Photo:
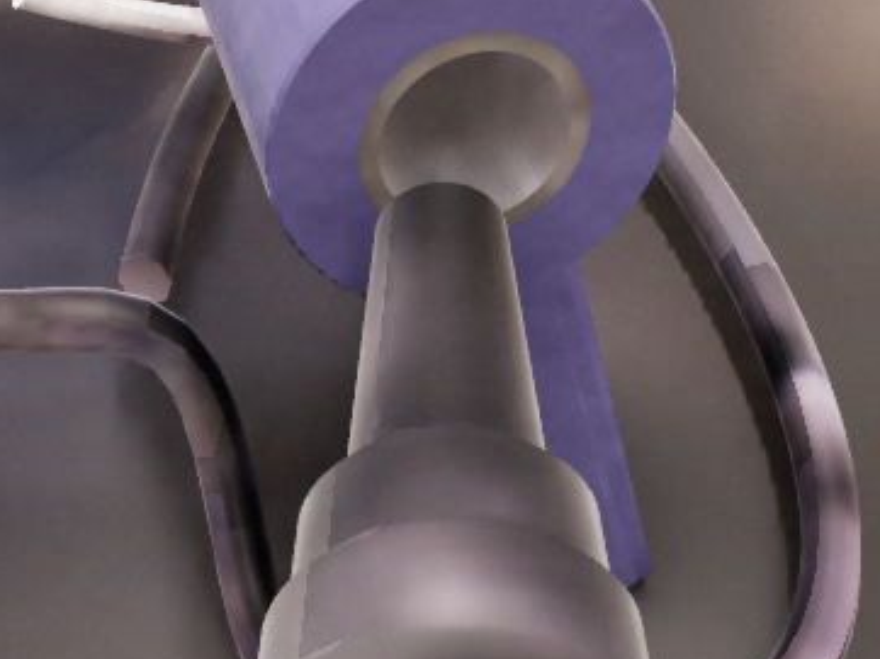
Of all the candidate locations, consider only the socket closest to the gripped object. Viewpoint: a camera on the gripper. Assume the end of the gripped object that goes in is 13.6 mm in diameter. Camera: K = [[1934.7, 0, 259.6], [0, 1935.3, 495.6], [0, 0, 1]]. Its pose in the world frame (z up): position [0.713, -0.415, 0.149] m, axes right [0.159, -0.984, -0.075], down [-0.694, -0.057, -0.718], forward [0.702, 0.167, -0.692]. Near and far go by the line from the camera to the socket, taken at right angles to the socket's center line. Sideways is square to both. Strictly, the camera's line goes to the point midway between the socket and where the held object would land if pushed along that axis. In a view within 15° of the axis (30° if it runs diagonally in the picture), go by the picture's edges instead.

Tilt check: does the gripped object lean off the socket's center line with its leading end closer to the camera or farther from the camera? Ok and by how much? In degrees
0 degrees

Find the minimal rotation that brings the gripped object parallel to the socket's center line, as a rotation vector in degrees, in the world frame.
[-2, 6, 14]

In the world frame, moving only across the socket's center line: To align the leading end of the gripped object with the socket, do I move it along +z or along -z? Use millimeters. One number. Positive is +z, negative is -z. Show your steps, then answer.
Move right ≈ 5.5 mm, along [0.33, -0.88, 0.35]
Move farther from the camera ≈ 0.2 mm, along [0.12, -0.33, -0.93]
z: 5.5 × 0.35 + 0.2 × -0.93 = 1.7 mm
Final answer: 1.7

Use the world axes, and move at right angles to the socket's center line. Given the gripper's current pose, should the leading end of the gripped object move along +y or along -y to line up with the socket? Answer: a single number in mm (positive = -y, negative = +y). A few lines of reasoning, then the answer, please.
Move right ≈ 5.5 mm, along [0.33, -0.88, 0.35]
Move farther from the camera ≈ 0.2 mm, along [0.12, -0.33, -0.93]
y: 5.5 × -0.88 + 0.2 × -0.33 = -4.9 mm
Final answer: 4.9

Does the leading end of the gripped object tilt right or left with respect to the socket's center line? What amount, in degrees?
right, 15 degrees

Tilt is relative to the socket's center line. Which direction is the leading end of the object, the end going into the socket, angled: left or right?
right

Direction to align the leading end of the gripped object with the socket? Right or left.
right

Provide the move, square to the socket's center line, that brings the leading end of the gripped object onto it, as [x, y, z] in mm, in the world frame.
[1.8, -4.8, 1.7]

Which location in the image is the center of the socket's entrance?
(474, 139)

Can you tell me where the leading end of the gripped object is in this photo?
(440, 232)

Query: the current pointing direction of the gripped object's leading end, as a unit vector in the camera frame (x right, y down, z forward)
[0.04, -0.77, 0.64]

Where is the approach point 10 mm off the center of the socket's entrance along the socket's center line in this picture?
(511, 210)

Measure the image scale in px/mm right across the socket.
12.8

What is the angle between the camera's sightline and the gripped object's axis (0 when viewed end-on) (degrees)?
42 degrees

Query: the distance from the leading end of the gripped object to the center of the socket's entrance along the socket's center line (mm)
8.7 mm

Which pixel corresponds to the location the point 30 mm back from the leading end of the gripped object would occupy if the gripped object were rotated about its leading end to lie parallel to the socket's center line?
(562, 495)

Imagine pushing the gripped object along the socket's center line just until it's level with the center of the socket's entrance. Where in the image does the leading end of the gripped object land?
(411, 169)

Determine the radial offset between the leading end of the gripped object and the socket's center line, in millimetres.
5.5 mm
